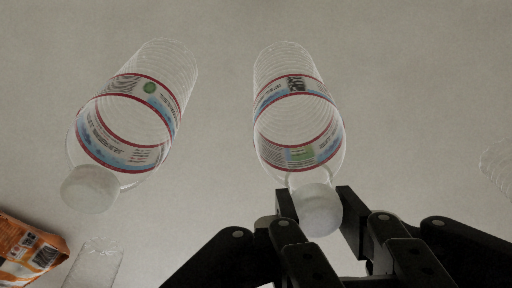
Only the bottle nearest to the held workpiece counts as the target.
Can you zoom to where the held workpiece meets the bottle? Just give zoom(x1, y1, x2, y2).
zoom(270, 150, 370, 250)
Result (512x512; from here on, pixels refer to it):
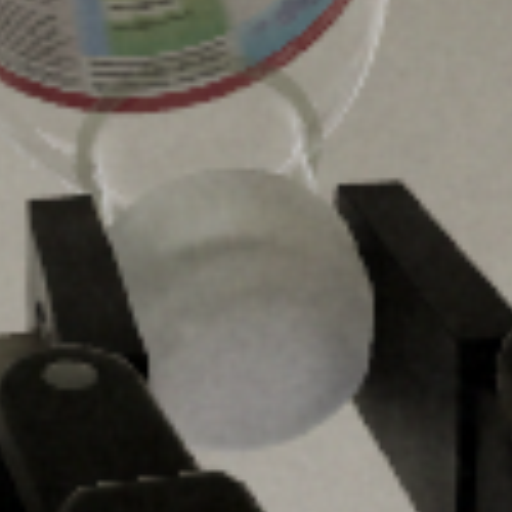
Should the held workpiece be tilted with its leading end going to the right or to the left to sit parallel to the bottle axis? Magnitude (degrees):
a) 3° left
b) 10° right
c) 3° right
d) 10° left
c
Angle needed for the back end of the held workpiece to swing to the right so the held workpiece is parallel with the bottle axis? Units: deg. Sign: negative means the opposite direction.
-3
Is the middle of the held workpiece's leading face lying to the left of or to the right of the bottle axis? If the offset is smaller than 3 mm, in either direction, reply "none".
none
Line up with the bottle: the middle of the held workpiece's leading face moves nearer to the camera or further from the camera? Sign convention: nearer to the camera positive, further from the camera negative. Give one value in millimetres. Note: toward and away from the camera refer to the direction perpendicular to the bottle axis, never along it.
2.0
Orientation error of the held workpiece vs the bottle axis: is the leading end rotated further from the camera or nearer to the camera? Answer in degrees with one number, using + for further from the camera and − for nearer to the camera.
8
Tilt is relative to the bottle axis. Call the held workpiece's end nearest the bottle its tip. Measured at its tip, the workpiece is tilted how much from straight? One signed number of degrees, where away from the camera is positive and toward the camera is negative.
+8°
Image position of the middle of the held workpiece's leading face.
(219, 280)
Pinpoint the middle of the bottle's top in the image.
(212, 217)
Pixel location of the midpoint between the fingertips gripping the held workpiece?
(210, 272)
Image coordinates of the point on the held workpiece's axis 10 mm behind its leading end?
(239, 342)
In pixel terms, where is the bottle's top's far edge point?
(229, 289)
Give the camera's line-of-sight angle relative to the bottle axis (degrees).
44°
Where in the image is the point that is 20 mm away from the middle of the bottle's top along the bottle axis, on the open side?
(247, 361)
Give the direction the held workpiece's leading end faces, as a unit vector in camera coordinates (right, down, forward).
[-0.04, -0.44, 0.90]
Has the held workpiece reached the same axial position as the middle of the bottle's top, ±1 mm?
No
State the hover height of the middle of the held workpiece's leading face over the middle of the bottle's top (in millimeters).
7.1 mm
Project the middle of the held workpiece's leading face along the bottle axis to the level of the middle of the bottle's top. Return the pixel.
(207, 232)
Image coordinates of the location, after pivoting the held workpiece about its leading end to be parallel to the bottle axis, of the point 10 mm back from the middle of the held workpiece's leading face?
(236, 353)
